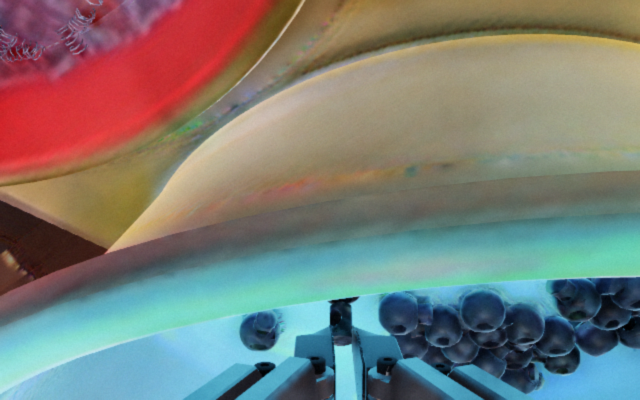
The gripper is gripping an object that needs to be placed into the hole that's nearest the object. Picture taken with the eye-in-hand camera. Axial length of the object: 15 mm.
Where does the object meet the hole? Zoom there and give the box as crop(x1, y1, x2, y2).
crop(290, 260, 390, 360)
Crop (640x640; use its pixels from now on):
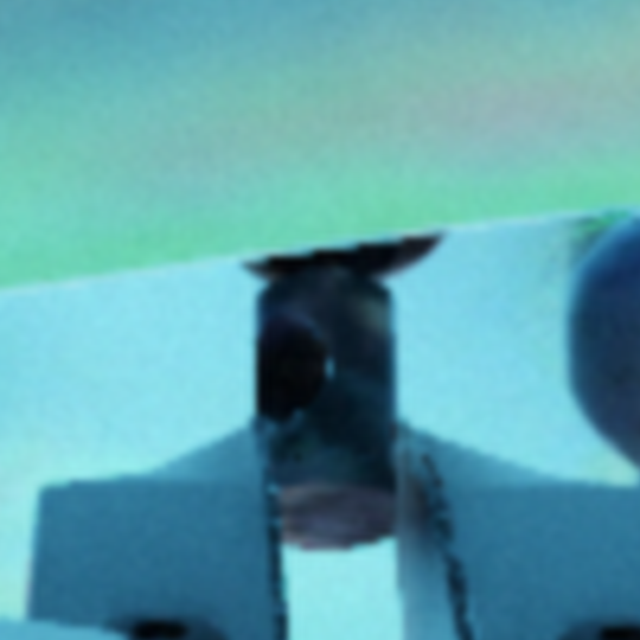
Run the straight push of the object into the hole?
Yes. It's lined up and straight, so push it straight in.
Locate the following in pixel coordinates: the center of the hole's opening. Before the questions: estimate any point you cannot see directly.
x=327, y=244
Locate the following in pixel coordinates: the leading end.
x=323, y=270
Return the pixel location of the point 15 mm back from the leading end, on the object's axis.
x=328, y=511
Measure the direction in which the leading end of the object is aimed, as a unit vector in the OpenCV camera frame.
[0.00, -0.80, 0.59]
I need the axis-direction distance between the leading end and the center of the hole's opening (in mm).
1.6 mm
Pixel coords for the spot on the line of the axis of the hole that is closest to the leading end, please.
x=328, y=269
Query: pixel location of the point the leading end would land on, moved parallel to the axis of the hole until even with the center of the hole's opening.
x=323, y=245
